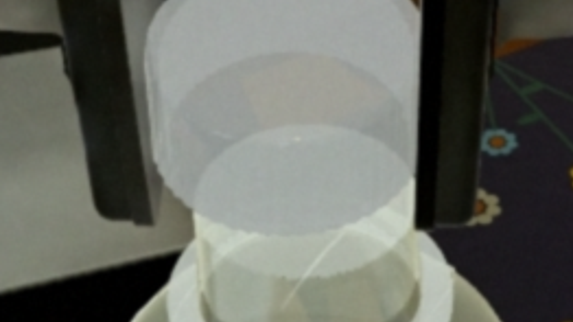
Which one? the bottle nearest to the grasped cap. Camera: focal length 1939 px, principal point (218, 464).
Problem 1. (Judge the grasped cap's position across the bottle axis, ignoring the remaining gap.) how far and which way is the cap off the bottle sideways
1.5 mm left

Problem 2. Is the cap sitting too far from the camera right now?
Yes

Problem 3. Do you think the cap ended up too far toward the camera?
No

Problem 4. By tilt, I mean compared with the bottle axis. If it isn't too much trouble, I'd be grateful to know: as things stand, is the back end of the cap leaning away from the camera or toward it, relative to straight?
Toward

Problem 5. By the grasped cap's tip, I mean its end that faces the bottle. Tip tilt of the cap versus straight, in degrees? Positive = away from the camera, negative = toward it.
+4°
